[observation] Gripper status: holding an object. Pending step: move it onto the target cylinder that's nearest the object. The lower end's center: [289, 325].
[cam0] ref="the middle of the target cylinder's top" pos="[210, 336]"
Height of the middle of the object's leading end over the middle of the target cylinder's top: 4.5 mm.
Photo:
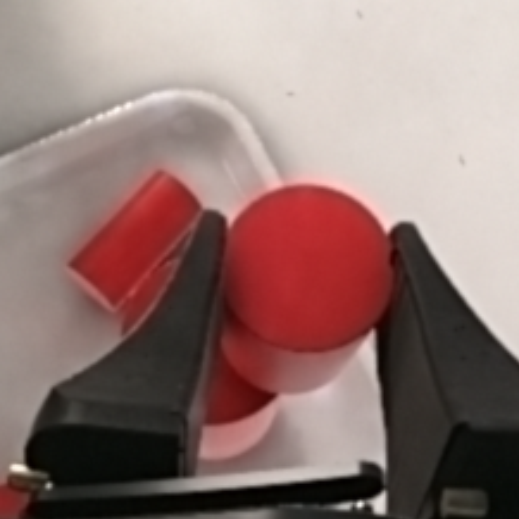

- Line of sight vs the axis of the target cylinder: 13°
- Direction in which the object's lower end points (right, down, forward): [-0.02, 0.42, 0.91]
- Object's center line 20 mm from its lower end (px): [296, 304]
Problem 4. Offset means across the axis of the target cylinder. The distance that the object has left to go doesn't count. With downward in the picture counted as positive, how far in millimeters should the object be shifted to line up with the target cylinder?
+1.9 mm
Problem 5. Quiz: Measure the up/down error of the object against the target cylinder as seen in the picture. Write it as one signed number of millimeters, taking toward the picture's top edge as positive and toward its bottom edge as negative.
+1.9 mm
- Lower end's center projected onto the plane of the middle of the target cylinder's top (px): [288, 329]
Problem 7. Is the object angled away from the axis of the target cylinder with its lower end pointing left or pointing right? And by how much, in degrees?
0°
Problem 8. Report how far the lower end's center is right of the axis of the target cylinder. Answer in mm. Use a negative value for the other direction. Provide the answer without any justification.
19.5
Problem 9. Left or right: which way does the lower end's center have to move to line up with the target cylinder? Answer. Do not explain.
Left
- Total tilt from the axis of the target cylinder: 0°
